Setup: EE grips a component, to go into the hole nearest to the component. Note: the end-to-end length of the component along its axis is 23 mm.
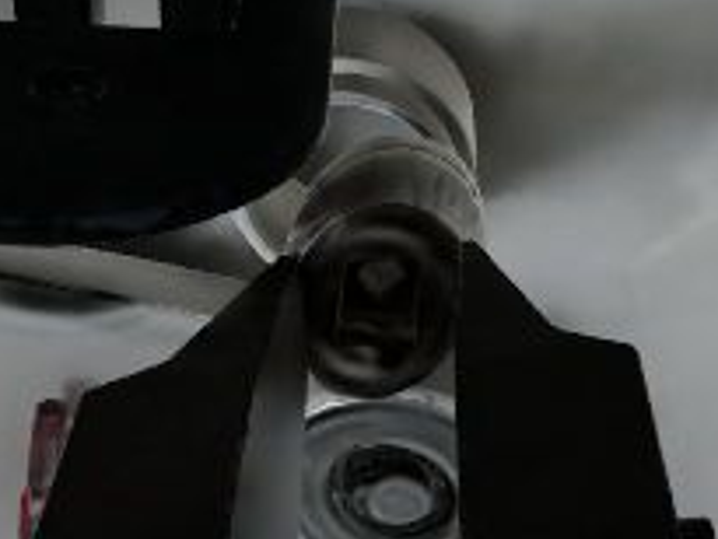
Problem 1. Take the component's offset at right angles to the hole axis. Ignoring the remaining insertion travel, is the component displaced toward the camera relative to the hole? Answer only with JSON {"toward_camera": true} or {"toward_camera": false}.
{"toward_camera": true}
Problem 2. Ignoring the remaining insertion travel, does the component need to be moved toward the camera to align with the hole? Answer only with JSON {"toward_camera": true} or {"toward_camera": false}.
{"toward_camera": false}
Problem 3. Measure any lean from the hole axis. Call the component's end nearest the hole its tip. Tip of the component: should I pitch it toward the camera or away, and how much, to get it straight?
Toward, 11.3°
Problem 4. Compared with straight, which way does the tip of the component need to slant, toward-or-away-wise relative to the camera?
Toward the camera
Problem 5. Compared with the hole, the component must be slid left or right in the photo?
Left
